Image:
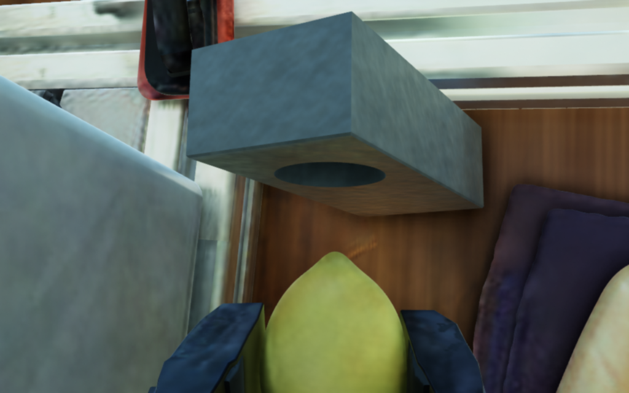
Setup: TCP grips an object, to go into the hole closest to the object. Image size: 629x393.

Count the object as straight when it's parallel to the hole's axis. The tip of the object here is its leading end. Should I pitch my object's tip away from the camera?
No.
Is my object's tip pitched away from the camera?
Yes.
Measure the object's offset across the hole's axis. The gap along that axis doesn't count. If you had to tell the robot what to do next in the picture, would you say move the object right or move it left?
I'd say move it left.
